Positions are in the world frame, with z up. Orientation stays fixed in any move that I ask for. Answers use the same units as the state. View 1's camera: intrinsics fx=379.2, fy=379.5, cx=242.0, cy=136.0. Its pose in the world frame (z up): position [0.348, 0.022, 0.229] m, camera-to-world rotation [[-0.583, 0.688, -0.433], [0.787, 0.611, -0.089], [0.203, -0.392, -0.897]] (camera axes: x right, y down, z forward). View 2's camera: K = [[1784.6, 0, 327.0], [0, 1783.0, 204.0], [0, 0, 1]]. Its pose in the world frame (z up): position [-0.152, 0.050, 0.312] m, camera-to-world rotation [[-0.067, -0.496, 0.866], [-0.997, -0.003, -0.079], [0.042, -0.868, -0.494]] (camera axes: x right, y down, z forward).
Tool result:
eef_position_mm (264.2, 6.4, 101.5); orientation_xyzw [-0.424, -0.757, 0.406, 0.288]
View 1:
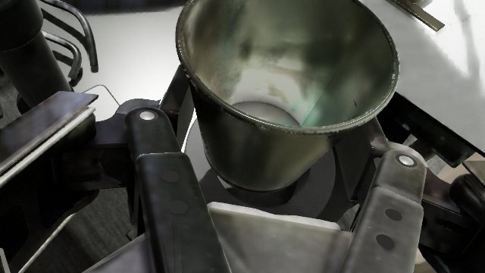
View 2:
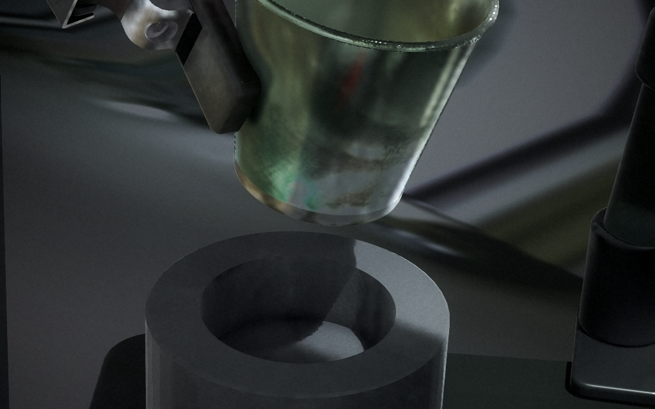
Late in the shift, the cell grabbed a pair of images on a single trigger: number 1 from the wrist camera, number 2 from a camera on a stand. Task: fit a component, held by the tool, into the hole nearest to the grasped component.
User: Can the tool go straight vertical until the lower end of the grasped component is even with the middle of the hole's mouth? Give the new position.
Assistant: (264.2, 6.4, 68.2)
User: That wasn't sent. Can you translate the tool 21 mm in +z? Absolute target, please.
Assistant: (264.2, 6.4, 122.5)
